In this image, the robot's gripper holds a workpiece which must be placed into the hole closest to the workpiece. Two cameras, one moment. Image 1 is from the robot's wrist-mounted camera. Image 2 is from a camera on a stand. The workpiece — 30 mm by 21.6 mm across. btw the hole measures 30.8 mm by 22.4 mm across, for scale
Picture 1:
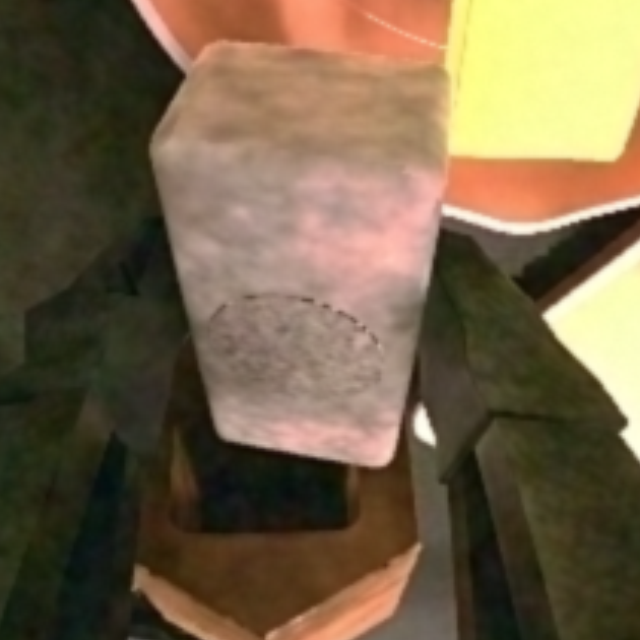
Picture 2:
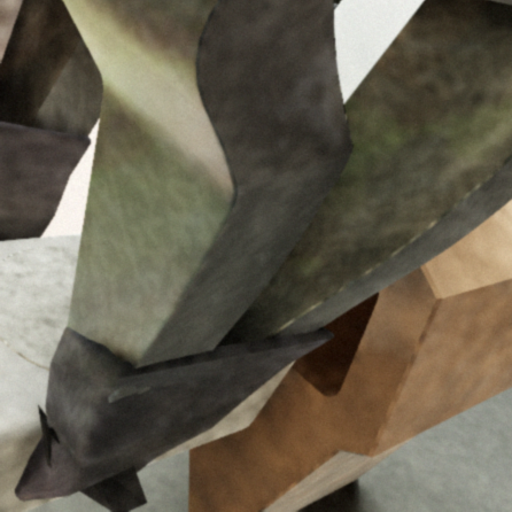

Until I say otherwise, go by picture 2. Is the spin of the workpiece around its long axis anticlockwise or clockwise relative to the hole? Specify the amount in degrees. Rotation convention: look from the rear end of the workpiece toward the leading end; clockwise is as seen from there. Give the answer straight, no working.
Clockwise, 13°

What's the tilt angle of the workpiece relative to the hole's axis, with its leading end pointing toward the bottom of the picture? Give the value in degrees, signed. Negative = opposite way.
0

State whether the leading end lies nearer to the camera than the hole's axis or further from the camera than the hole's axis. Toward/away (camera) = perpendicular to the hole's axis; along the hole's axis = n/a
Further

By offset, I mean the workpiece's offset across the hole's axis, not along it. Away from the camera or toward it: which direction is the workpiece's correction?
Toward the camera.

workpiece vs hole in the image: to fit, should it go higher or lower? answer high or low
high

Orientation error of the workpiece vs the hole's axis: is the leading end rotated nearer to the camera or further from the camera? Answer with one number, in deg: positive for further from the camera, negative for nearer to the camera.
0
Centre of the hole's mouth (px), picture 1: (264, 469)
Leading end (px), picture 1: (312, 405)
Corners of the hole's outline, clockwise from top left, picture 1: (176, 412), (353, 407), (362, 529), (167, 533)
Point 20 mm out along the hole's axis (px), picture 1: (255, 409)
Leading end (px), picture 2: (232, 321)
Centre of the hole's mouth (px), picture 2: (291, 290)
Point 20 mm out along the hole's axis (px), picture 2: (189, 312)
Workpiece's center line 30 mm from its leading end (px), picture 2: (64, 360)
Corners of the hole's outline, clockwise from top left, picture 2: (251, 181), (385, 282), (334, 405), (212, 296)
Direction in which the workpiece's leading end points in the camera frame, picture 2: [0.56, -0.04, 0.83]
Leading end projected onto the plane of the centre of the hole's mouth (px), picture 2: (237, 320)
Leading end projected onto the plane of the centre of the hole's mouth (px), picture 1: (312, 408)
